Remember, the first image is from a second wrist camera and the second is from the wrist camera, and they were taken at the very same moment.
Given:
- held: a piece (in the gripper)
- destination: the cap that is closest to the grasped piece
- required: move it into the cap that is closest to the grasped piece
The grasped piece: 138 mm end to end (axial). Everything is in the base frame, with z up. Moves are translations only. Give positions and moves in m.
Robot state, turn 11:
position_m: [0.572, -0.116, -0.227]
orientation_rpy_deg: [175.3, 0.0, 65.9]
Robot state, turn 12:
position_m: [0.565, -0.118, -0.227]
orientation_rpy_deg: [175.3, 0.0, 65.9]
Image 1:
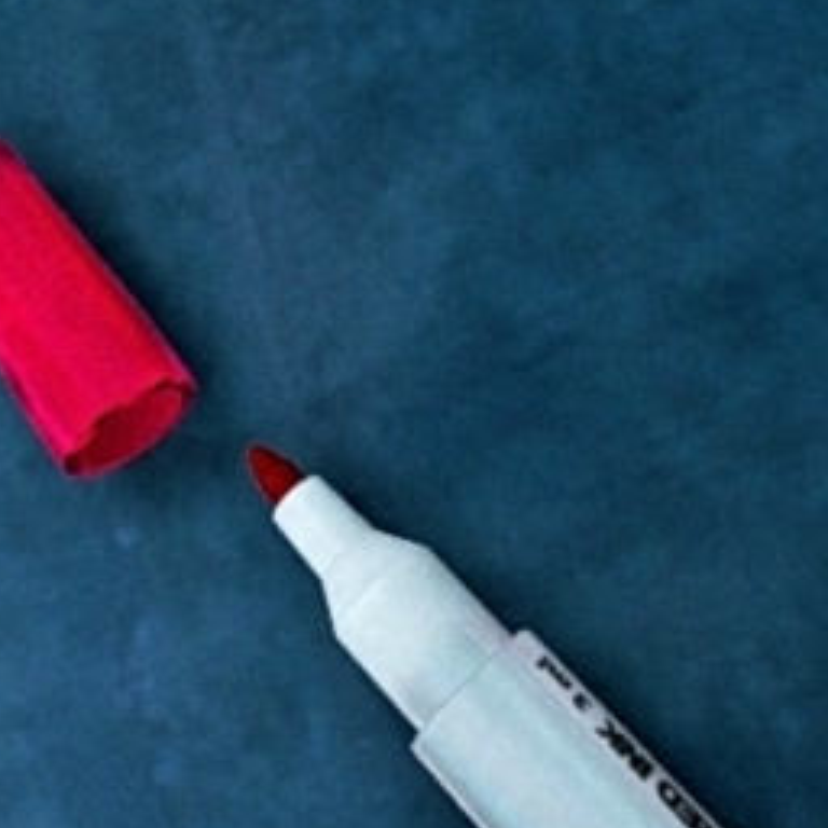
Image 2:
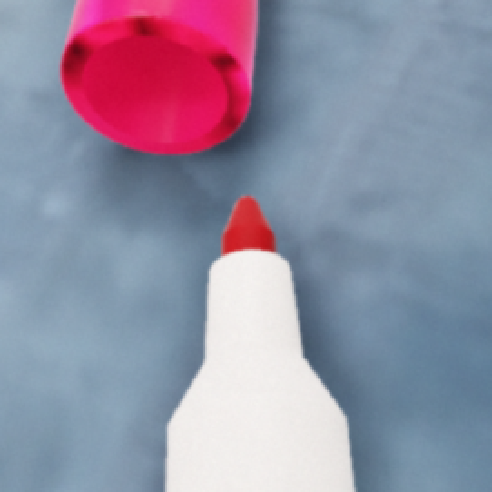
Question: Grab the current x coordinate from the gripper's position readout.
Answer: 0.565
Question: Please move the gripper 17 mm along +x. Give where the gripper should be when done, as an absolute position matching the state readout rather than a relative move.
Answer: [0.582, -0.118, -0.227]
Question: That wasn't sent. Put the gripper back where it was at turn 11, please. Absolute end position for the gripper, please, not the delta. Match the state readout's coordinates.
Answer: [0.572, -0.116, -0.227]
